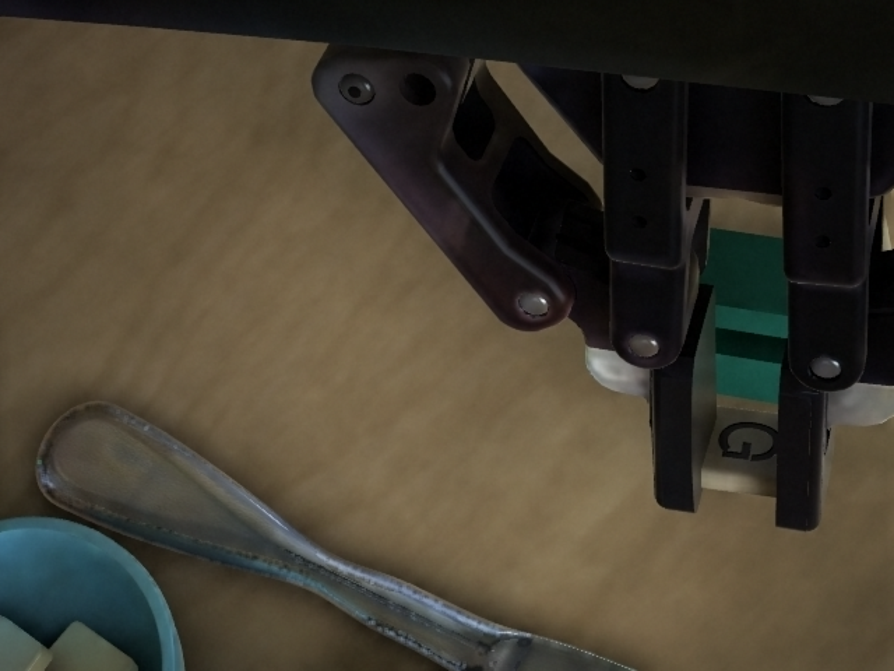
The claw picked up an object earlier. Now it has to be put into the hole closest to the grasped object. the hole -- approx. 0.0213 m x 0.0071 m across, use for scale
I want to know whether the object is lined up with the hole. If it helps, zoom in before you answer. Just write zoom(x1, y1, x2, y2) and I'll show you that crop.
zoom(564, 240, 894, 570)
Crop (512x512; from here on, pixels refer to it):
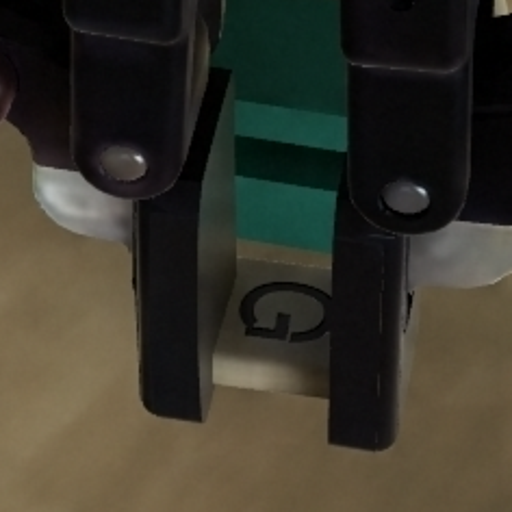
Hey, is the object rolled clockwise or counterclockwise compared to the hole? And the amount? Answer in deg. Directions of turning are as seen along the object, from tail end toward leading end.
4° counterclockwise
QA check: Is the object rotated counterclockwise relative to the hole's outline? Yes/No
Yes
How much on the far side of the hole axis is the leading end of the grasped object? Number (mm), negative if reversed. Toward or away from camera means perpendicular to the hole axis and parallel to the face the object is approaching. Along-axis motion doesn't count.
-6.7
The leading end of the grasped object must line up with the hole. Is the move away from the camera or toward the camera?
Away
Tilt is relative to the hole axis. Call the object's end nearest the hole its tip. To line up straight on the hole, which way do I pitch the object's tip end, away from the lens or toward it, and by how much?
Toward the lens, 4°
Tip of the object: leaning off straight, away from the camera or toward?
Away
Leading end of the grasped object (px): (299,275)
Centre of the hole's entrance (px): (303,166)
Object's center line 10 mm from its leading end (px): (287,329)
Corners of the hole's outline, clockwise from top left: (223,132), (389,159), (383,199), (219,173)
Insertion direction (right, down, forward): [0.27, -0.66, 0.70]
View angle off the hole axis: 43°
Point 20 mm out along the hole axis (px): (279,273)
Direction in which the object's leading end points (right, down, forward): [0.27, -0.61, 0.74]
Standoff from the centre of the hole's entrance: 26.3 mm
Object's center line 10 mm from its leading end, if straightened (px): (287,333)
